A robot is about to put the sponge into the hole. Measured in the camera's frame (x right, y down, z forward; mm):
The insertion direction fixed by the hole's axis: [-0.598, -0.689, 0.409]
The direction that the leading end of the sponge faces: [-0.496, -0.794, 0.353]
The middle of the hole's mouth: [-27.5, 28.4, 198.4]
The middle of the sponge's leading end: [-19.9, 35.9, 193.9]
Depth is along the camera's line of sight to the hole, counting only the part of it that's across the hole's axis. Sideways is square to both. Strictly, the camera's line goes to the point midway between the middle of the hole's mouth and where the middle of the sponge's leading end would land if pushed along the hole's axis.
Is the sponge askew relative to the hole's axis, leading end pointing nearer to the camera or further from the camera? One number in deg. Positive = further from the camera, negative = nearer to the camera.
-5
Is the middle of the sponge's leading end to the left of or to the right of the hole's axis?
right
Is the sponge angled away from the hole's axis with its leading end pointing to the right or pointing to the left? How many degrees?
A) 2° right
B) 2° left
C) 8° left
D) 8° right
D
